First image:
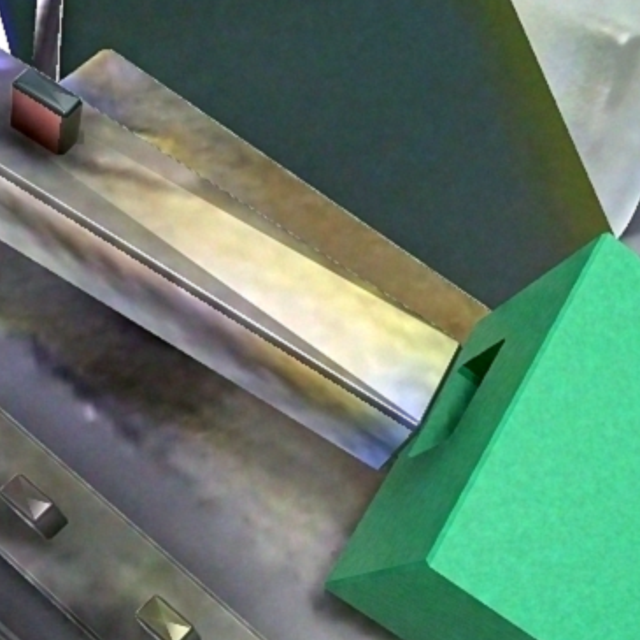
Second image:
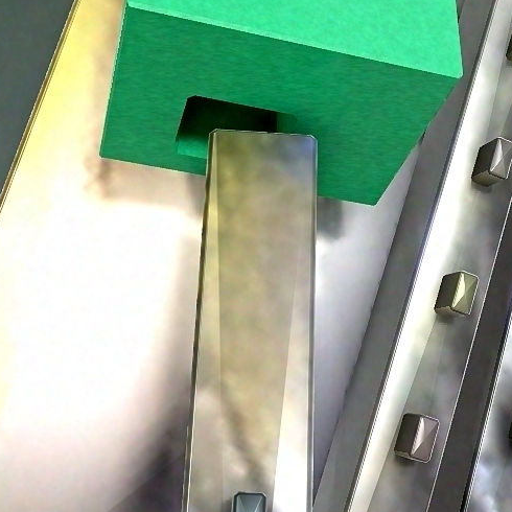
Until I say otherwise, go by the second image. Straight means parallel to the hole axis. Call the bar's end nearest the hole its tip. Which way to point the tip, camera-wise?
Away from the camera.
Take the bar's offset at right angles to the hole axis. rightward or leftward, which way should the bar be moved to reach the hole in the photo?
leftward
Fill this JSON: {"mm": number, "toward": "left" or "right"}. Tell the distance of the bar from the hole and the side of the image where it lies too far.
{"mm": 5.0, "toward": "right"}
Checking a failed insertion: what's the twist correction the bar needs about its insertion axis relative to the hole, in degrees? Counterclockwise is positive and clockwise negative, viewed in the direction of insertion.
-11°
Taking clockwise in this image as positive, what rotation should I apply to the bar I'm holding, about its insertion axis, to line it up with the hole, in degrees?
+11°
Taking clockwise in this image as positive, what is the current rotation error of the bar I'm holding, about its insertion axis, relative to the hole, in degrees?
-11°
